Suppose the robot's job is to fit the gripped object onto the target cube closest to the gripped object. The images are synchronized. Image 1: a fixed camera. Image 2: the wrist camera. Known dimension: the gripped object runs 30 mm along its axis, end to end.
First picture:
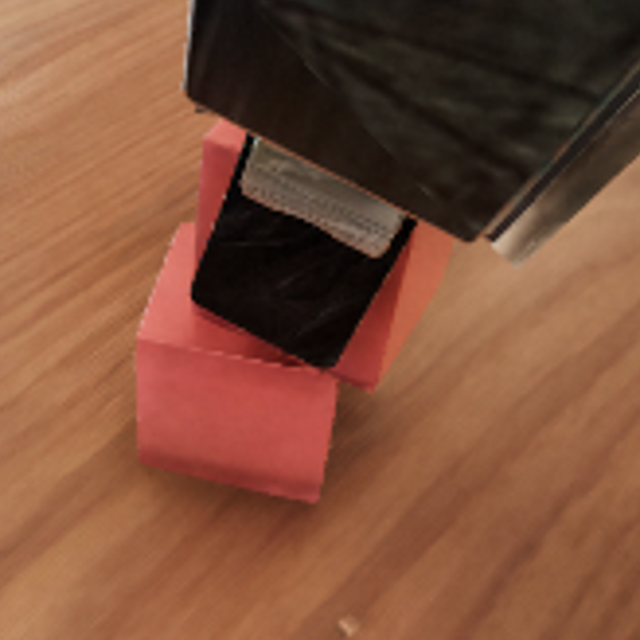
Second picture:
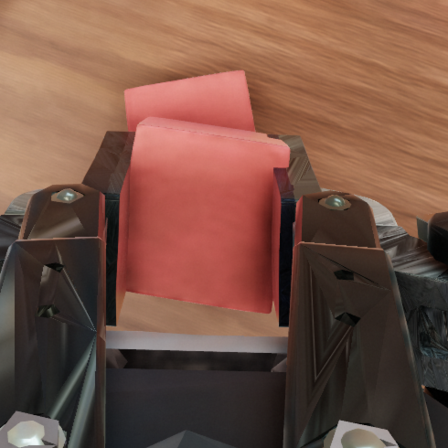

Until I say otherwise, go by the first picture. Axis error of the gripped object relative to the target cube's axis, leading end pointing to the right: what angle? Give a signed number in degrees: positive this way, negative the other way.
-2
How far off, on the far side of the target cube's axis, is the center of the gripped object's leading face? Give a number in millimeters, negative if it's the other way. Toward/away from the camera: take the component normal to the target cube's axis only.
-0.1
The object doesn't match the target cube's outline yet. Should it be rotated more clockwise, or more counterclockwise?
It should be rotated more counterclockwise.
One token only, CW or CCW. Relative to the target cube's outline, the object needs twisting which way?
CCW
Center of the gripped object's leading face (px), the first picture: (319, 296)
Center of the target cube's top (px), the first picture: (253, 290)
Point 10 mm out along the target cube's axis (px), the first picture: (259, 238)
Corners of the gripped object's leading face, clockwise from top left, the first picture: (277, 214), (444, 280), (372, 397), (187, 313)
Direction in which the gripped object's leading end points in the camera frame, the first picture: [-0.05, 0.77, 0.64]
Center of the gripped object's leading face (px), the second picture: (202, 192)
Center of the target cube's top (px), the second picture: (193, 145)
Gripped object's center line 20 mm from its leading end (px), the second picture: (202, 209)
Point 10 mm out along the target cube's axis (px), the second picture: (192, 149)
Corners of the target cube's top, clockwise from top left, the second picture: (121, 88), (245, 68), (268, 205), (139, 227)
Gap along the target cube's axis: 0.7 mm
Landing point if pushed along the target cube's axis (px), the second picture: (202, 191)
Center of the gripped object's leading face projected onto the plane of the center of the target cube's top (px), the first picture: (319, 299)
